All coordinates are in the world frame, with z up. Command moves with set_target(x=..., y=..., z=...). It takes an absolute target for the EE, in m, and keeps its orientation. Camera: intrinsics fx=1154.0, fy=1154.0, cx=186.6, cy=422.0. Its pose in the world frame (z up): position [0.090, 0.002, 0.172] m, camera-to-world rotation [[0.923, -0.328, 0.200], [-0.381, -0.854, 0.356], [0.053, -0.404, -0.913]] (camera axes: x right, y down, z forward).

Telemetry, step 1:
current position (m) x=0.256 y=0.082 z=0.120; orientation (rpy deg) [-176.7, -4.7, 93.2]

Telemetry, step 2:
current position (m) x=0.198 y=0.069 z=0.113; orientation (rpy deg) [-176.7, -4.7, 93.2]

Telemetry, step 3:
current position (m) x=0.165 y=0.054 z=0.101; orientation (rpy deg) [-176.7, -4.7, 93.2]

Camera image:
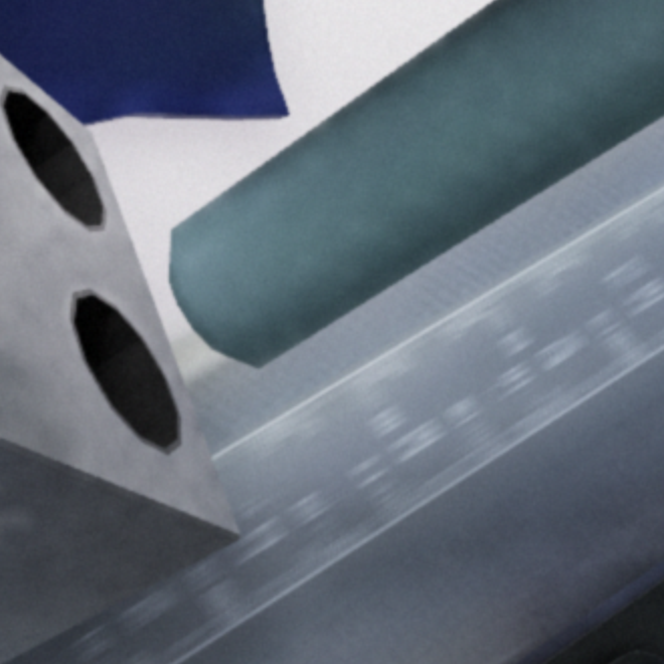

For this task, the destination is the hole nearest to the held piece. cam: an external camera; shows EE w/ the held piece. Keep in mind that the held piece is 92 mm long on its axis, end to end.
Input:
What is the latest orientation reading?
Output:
[-176.7, -4.7, 93.2]
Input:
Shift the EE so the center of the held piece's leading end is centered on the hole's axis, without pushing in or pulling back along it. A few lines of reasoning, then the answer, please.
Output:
Now at x=0.165 y=0.054 z=0.101
Move by x=0.002 y=0.000 z=-0.003
x: 0.165 + 0.002 = 0.167
y: 0.054 + 0.000 = 0.054
z: 0.101 - 0.003 = 0.098
Final answer: set_target(x=0.167, y=0.054, z=0.098)
